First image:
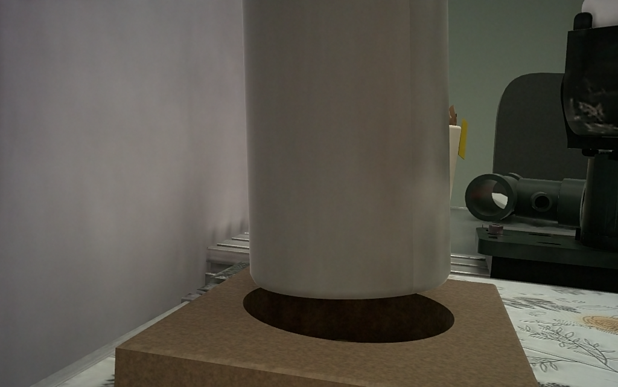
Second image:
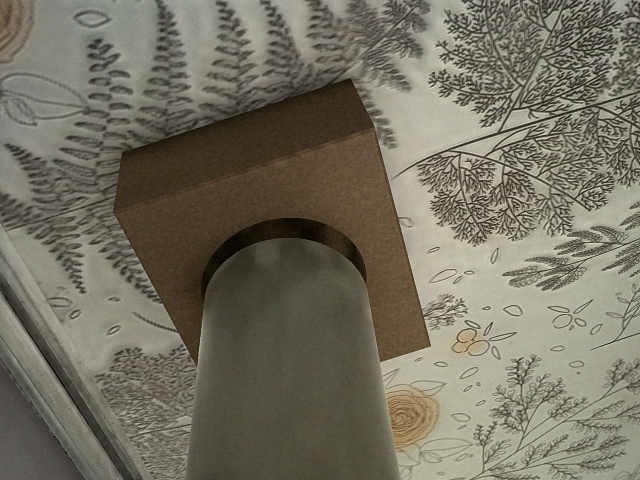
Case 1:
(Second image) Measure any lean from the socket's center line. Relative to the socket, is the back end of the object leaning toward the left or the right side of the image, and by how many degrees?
Toward the left side, 5.4 degrees
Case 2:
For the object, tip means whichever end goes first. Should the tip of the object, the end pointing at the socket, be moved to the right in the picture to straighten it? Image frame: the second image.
No
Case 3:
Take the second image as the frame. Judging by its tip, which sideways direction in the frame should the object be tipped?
Left
